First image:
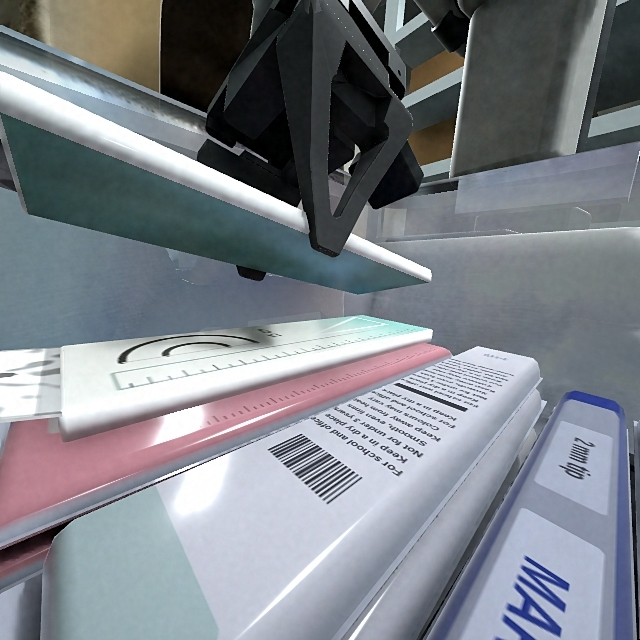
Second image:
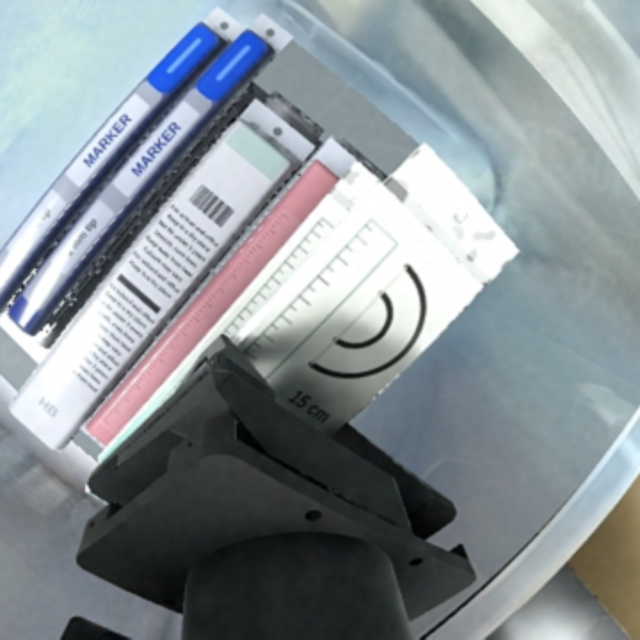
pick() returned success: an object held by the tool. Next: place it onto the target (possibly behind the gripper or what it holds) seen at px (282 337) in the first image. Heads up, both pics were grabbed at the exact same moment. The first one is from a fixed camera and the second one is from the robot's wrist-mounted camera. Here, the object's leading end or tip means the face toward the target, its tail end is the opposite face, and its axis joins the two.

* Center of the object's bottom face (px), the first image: [286, 258]
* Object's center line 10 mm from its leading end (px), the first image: [287, 239]
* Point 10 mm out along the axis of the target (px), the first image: [283, 318]
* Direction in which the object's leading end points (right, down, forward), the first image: [-0.03, 0.99, -0.11]
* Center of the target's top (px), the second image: [266, 363]
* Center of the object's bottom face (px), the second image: [268, 397]
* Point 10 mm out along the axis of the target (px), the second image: [266, 368]
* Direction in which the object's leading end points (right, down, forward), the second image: [-0.08, -0.23, 0.97]
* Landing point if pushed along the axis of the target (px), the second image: [267, 372]
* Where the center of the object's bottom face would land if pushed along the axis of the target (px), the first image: [283, 335]

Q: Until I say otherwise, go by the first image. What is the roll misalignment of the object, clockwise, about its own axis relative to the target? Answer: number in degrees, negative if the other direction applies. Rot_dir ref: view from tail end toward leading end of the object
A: +1

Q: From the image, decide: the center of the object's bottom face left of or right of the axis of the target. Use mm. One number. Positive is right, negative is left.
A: +0.6

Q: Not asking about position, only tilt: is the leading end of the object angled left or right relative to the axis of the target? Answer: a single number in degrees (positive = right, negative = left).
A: 0

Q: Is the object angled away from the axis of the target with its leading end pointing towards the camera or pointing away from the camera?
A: Towards

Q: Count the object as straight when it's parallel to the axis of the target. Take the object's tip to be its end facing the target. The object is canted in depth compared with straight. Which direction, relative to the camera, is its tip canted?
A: Toward the camera

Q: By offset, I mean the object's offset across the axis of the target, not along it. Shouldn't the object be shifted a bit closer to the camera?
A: Yes

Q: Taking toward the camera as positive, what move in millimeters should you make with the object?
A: 5.1 mm
